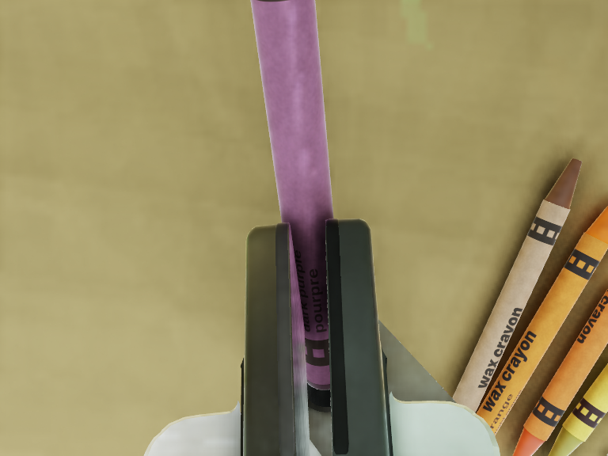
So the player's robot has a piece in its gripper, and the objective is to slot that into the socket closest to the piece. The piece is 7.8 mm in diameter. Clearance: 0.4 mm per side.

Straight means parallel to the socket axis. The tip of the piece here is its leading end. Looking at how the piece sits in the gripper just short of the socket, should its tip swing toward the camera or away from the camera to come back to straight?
Its tip should swing 11° away from the camera.
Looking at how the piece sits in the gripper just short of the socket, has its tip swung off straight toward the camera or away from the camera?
Its tip has swung 11° toward the camera.
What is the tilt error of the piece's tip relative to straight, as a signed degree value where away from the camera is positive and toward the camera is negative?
-11°
